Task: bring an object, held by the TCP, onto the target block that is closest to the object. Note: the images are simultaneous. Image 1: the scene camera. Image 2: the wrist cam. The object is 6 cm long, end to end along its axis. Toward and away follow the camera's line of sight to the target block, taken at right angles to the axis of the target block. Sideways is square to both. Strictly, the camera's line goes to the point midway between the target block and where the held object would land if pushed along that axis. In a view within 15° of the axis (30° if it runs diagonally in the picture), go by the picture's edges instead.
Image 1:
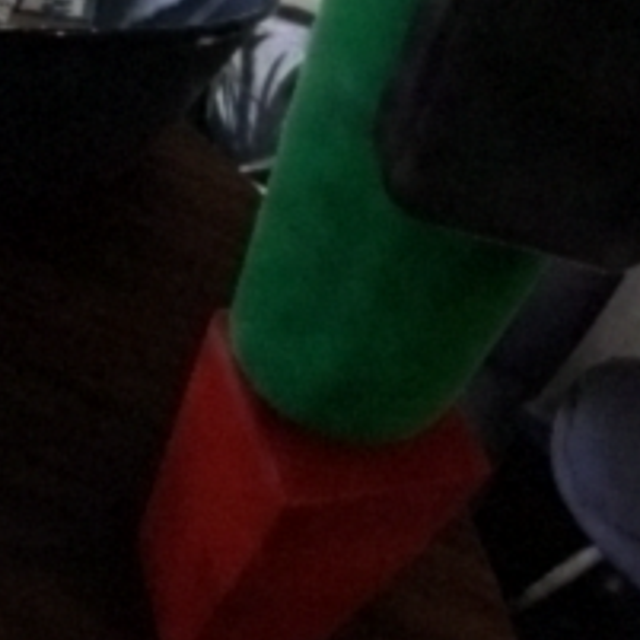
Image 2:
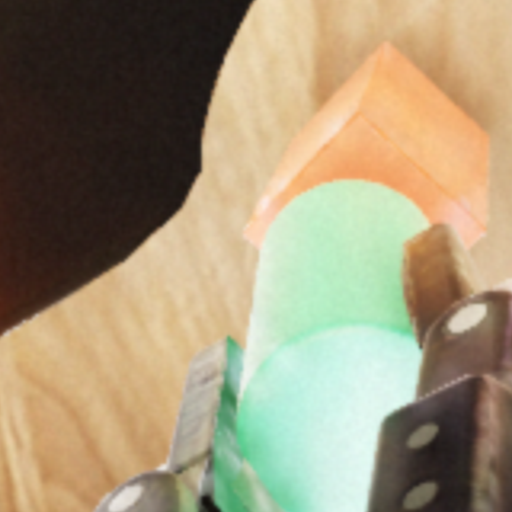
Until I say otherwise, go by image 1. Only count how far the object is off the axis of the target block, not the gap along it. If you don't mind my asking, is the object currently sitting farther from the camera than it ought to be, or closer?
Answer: farther
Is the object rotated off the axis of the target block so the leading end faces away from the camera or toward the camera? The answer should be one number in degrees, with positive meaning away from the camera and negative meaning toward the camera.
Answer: 6.7
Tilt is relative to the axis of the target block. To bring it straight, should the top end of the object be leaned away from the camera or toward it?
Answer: Lean it 6.7 degrees away from the camera.
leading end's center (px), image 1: (346, 342)
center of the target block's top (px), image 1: (355, 389)
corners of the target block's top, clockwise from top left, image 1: (212, 306), (401, 305), (497, 473), (285, 508)
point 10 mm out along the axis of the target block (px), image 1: (389, 331)
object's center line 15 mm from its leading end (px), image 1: (388, 251)
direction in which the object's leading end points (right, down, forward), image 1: [-0.15, 0.67, 0.72]
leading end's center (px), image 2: (349, 263)
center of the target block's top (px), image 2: (363, 233)
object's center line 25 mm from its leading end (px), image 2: (353, 324)
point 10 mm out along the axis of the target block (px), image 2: (357, 253)
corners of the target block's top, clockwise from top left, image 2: (357, 109), (489, 231), (368, 349), (239, 234)
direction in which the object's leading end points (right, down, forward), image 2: [-0.03, -0.38, 0.92]
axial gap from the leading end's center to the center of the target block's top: 3.9 mm
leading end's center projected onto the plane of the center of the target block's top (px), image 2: (351, 255)
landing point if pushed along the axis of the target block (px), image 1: (334, 364)
